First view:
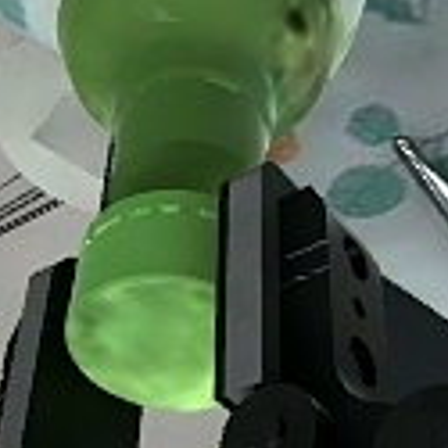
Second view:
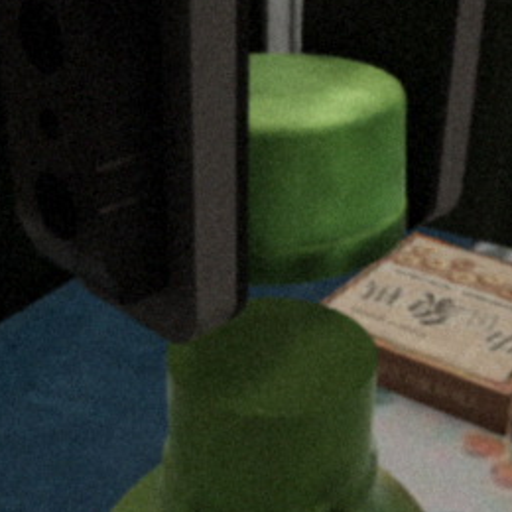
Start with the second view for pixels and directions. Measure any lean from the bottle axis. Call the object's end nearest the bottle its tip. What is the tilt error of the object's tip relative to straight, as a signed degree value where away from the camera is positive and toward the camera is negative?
-3°
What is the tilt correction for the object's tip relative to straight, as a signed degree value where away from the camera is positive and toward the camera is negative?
+3°
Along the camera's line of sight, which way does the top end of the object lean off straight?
Away from the camera
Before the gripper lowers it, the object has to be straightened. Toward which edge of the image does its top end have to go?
Right
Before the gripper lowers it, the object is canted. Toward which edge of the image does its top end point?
Left
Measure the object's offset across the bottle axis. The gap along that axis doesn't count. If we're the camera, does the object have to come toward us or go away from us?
toward us
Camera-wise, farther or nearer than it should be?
Farther
